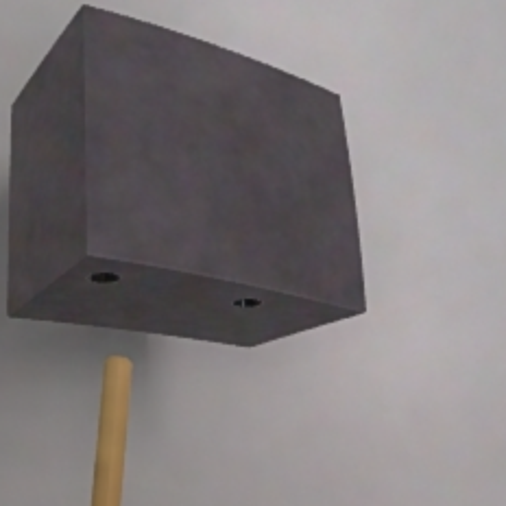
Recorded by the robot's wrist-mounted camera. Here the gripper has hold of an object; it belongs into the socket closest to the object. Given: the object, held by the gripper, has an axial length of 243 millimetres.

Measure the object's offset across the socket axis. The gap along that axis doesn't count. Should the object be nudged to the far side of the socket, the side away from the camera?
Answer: Yes
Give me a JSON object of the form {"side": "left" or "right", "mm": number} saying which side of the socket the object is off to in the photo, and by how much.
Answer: {"side": "right", "mm": 2.4}
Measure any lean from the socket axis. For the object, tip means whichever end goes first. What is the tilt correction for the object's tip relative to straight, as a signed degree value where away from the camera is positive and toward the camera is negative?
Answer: +11°
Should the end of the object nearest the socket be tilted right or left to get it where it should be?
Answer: left
